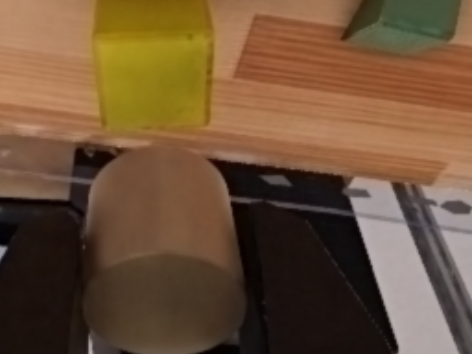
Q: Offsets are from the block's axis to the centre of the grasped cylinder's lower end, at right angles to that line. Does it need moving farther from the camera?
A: No.
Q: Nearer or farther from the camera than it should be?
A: farther
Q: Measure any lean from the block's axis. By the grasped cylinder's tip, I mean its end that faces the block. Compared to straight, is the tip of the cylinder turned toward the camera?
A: No
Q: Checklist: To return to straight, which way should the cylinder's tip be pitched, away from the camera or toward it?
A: The tip should be pitched 6° toward the camera.
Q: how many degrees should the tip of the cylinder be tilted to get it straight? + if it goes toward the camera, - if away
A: +6°
